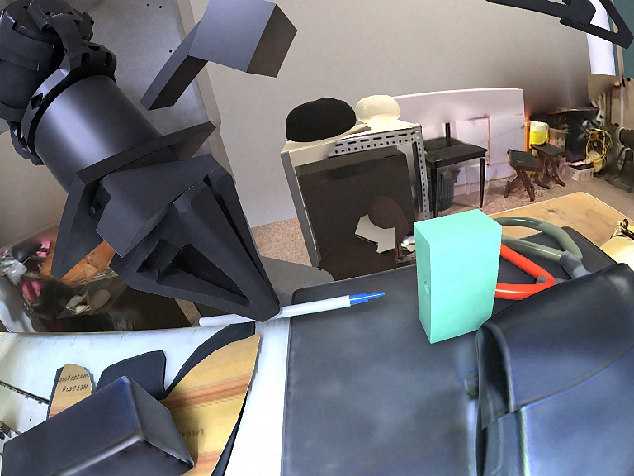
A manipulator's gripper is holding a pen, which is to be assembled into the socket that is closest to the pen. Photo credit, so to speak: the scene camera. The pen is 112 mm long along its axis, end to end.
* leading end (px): (384, 293)
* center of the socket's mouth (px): (426, 287)
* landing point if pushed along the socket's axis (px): (424, 283)
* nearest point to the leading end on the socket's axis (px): (386, 297)
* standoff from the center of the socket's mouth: 21.5 mm
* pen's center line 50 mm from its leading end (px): (292, 310)
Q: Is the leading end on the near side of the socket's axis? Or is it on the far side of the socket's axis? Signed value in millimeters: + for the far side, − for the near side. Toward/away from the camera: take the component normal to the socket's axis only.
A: 2.1
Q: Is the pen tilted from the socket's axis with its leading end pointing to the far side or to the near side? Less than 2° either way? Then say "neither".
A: near side
